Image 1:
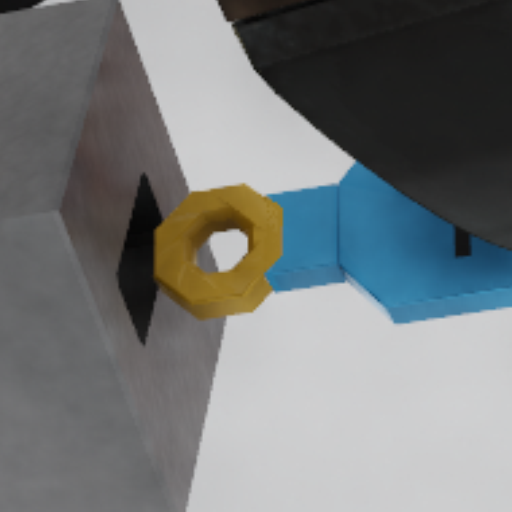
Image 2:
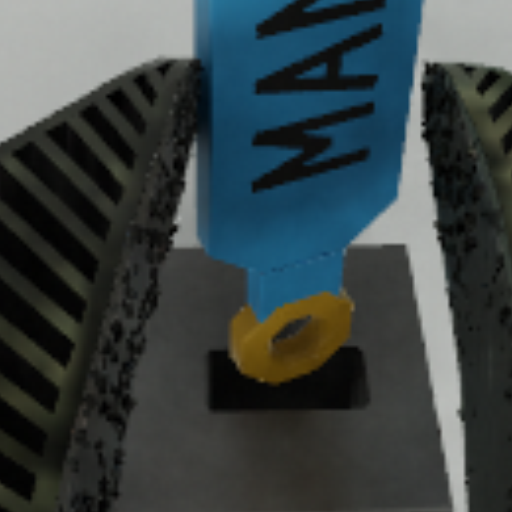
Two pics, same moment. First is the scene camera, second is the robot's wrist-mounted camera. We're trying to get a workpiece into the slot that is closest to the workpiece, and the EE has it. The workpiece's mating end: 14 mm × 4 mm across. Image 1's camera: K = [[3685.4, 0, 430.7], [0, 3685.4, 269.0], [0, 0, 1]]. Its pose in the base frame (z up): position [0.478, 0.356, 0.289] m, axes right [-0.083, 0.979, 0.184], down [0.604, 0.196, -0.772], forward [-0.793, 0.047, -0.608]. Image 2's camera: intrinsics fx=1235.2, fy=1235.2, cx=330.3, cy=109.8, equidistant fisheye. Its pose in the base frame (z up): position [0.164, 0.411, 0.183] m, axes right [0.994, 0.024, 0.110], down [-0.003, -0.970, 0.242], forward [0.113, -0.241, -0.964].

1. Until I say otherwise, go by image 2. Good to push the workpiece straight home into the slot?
No. Turn the workpiece 22° clockwise, as seen from its rear end. Then guide it straight in.
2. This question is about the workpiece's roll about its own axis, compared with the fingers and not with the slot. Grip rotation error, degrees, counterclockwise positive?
+28°
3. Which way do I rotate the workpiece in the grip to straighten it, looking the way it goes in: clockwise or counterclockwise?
clockwise
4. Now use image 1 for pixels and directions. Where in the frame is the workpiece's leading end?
[158, 261]
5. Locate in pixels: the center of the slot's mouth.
[143, 257]
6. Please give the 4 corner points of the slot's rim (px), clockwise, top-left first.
[143, 166], [170, 238], [143, 350], [115, 278]
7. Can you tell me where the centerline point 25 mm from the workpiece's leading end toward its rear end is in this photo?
[389, 224]
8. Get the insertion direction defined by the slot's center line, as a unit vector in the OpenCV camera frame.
[-0.96, 0.16, 0.22]
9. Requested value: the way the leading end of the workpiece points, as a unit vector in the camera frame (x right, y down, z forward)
[-0.97, 0.15, 0.21]
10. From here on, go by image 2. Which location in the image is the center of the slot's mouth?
[286, 378]
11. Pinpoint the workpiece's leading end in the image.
[289, 367]
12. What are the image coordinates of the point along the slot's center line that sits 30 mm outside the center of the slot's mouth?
[298, 197]
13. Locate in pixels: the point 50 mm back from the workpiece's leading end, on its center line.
[312, 20]
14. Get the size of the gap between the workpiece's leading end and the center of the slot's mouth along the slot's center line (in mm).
1.5 mm
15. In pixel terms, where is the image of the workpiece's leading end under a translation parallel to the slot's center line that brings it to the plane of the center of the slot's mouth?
[288, 375]
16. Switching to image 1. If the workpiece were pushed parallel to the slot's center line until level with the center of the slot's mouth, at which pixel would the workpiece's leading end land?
[144, 263]
